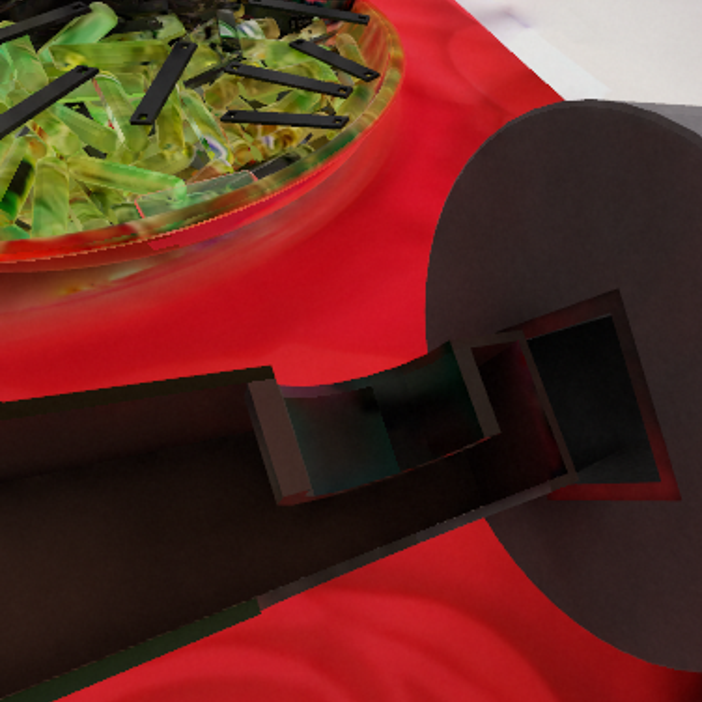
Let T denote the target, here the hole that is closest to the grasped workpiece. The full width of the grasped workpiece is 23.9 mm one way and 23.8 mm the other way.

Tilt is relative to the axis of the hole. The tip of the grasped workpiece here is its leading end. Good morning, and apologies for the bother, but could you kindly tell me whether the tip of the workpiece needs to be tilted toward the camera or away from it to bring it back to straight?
Toward
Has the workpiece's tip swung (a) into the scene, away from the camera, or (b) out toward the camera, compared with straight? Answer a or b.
a
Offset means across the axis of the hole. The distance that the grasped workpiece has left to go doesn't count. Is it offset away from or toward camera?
Away
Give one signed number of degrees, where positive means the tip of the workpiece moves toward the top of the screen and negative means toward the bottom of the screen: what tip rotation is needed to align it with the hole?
5
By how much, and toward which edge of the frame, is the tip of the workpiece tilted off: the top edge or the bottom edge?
5° toward the bottom edge
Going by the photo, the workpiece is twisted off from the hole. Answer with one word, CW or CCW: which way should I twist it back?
CW
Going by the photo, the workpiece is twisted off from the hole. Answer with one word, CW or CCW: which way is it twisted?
CCW
